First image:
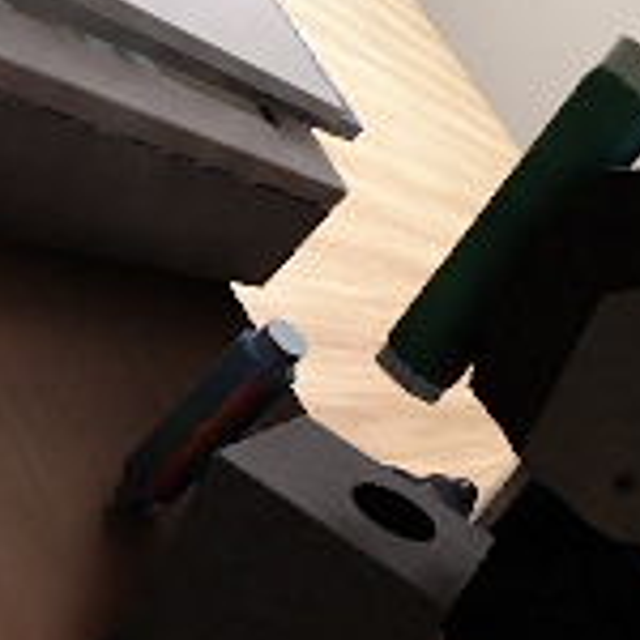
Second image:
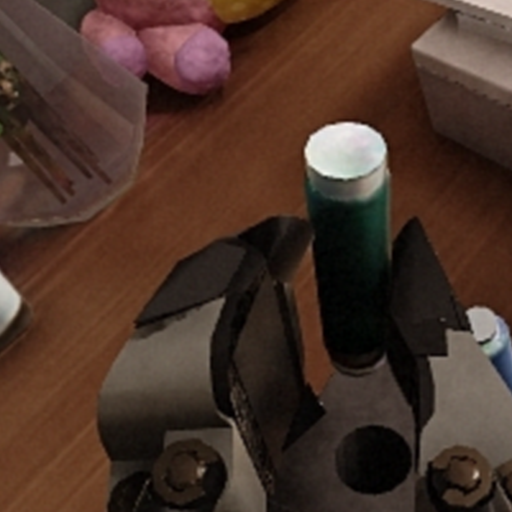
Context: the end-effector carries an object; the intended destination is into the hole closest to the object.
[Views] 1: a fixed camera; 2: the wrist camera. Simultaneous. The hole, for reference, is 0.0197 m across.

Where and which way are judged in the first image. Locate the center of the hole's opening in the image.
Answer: (394, 511)

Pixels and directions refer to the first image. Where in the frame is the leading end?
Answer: (405, 379)

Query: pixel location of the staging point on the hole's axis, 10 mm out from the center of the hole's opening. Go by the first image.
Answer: (418, 472)

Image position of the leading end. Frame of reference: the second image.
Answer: (357, 350)

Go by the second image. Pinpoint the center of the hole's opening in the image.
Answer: (373, 458)

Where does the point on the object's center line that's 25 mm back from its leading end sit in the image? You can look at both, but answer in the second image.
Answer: (354, 290)

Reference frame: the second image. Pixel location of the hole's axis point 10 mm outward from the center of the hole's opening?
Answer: (372, 435)

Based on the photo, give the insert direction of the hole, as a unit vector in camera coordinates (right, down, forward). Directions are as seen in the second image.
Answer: [0.00, 0.78, 0.63]

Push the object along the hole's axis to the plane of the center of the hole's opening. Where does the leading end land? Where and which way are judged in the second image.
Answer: (360, 416)

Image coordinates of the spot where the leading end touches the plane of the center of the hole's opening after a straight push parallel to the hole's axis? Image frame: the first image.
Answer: (339, 495)

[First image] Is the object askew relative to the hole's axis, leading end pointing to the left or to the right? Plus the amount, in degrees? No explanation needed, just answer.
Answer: 8.0° left

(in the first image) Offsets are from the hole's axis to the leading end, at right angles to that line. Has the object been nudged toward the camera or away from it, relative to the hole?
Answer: Toward it

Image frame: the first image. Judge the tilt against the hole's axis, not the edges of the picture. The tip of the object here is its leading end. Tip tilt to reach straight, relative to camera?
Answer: 2.5° away from the camera.

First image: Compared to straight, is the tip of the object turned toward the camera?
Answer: Yes
